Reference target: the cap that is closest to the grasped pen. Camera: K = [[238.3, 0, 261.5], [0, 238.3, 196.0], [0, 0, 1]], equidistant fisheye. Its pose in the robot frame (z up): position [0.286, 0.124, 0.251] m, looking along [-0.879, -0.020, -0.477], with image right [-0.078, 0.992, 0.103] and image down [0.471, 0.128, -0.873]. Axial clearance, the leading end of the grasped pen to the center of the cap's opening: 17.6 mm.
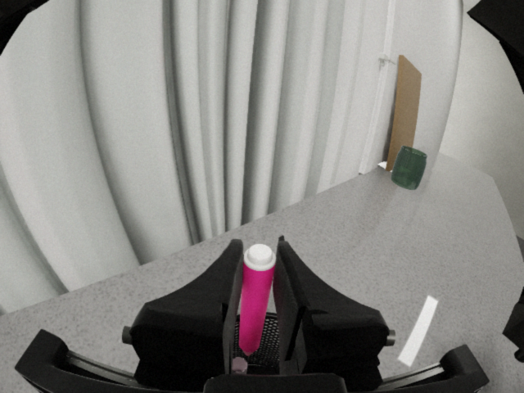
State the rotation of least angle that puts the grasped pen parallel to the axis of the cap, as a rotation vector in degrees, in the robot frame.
[-1, 0, 0]
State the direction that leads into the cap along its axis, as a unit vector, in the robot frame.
[0.00, 0.00, -1.00]
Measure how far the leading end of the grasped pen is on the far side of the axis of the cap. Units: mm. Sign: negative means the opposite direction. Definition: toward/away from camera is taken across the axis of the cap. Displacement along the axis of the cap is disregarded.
3.9
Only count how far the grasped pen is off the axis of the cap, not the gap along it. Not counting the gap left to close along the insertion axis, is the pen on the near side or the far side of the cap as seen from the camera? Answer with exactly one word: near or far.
far
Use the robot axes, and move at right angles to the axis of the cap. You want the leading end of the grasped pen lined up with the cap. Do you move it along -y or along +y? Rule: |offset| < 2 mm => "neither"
-y
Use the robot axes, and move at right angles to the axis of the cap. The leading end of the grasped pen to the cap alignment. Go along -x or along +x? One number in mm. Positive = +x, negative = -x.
4.1
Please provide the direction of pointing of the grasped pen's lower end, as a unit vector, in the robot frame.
[-0.01, 0.01, -1.00]
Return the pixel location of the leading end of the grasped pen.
[247, 354]
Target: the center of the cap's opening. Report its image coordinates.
[238, 364]
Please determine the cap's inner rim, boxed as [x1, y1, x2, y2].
[230, 357, 246, 371]
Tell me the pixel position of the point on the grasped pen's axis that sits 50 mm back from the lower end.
[251, 326]
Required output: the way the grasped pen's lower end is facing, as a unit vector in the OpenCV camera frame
[-0.09, 0.87, 0.48]
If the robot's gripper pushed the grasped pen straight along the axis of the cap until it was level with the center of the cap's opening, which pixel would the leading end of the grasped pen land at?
[246, 361]
